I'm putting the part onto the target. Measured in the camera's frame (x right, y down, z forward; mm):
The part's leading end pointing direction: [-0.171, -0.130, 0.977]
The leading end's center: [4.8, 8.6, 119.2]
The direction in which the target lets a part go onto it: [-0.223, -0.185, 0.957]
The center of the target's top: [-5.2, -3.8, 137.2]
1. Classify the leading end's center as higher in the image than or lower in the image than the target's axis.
lower
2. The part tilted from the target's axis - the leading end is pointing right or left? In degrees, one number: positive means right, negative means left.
3
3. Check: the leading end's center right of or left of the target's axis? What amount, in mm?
right, 5.3 mm
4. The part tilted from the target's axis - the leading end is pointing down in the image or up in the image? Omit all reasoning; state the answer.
down
